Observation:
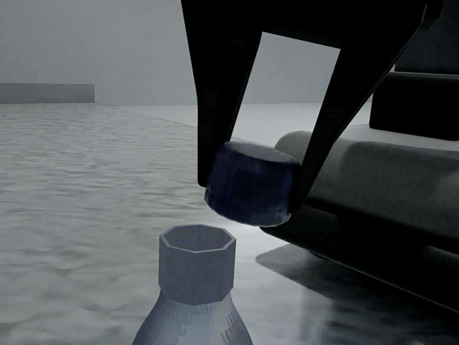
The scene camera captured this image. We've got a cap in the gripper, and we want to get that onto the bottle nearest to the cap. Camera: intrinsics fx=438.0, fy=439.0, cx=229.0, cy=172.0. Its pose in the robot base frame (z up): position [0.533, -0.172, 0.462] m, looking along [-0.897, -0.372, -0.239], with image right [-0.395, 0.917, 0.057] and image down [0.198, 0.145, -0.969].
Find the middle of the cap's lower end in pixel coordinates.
(245, 210)
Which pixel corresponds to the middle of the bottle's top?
(197, 237)
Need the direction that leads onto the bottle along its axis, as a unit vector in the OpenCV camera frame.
[-0.06, 0.97, 0.24]
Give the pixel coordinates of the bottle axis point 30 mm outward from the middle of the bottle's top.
(201, 160)
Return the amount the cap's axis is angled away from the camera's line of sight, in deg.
71 degrees
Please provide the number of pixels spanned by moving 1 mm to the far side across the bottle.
1.0
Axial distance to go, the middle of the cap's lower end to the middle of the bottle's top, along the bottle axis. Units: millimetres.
9.9 mm
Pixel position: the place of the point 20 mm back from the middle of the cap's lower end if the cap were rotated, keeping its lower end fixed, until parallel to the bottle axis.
(249, 160)
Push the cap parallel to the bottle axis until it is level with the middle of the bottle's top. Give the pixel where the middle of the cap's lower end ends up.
(244, 234)
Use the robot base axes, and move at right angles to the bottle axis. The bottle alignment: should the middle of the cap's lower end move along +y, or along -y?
-y
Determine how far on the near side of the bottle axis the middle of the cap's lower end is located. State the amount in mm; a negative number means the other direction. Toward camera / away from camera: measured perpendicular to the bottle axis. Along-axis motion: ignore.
-5.5
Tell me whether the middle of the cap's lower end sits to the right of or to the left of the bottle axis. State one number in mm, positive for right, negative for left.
18.1
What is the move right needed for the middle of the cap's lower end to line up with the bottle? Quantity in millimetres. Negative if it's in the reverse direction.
-18.1
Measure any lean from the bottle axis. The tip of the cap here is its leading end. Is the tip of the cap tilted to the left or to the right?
The tip is tilted to the left.
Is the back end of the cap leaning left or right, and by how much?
Right, 9°
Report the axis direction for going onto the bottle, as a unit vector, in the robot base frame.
[0.00, 0.00, -1.00]
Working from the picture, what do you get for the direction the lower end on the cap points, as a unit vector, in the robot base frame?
[0.05, -0.15, -0.99]
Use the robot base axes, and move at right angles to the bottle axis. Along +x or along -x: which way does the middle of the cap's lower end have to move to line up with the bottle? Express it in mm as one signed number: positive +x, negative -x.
12.1
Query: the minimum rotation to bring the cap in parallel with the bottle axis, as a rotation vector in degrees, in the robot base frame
[9, 3, 0]
